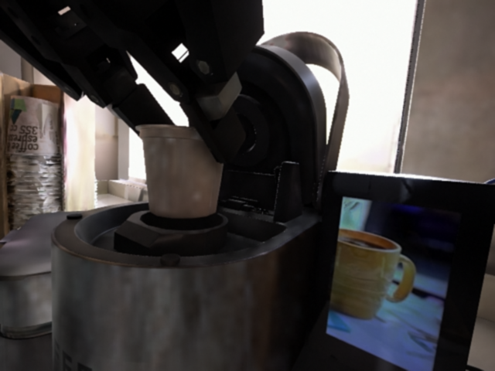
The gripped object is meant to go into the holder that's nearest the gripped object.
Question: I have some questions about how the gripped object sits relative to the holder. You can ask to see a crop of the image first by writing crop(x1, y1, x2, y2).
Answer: crop(90, 100, 270, 280)
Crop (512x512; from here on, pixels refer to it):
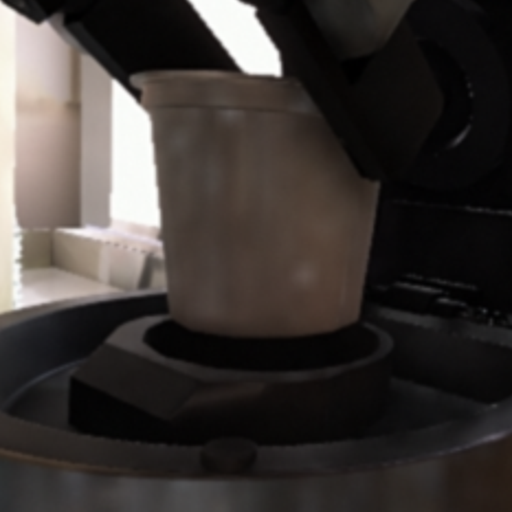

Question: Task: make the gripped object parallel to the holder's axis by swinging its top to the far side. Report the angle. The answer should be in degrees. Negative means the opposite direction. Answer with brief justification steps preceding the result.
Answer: If it were straight, the gripped object would be seen about 77° from end-on
It's seen about 77° from end-on
Its top leans 77 - 77 = 0°
Answer: 0
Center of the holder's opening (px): (267, 337)
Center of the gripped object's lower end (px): (268, 316)
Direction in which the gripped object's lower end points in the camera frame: [-0.06, 0.99, 0.10]
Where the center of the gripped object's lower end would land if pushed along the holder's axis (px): (267, 336)
